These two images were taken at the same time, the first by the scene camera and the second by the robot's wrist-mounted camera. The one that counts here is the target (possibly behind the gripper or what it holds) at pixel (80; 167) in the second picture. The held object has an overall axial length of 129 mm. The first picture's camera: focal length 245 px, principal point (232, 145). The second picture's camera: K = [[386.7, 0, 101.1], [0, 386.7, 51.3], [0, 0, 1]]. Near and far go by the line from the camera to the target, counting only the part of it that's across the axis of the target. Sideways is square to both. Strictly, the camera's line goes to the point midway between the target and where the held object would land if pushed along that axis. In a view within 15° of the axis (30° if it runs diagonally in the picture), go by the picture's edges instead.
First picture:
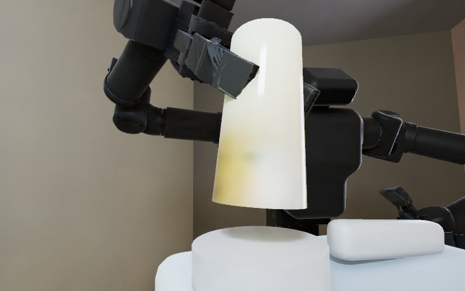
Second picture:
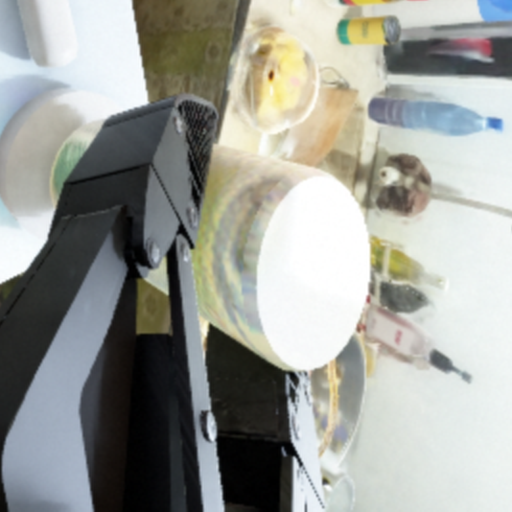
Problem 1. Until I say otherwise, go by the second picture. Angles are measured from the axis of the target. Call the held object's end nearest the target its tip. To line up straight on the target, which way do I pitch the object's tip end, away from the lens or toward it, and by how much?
Toward the lens, 5°

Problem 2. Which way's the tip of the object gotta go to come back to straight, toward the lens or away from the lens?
Toward

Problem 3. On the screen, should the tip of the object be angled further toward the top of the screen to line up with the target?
Yes

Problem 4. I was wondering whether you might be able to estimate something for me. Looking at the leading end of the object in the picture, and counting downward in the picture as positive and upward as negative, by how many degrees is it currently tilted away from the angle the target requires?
+2°

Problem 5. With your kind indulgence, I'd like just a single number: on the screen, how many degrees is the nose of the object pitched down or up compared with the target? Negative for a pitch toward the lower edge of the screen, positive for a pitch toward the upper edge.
-2°

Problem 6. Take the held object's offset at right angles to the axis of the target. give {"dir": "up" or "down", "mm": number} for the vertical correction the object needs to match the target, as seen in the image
{"dir": "down", "mm": 1}
